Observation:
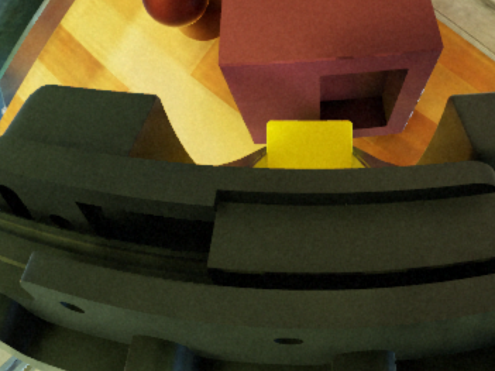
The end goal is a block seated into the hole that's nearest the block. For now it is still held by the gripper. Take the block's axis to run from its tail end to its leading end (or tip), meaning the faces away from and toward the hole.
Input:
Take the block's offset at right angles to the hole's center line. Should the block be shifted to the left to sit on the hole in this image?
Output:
No
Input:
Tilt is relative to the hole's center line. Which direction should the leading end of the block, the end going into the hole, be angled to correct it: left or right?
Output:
left
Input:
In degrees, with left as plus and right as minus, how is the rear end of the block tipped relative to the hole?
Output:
+4.8°
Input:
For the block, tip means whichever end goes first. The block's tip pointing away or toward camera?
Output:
toward
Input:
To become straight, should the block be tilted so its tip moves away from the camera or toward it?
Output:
It should be tilted so its tip moves away from the camera.
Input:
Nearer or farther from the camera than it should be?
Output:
nearer
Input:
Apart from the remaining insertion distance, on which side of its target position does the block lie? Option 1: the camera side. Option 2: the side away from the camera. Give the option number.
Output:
1
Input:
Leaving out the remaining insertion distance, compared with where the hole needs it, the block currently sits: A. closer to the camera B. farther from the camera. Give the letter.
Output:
A
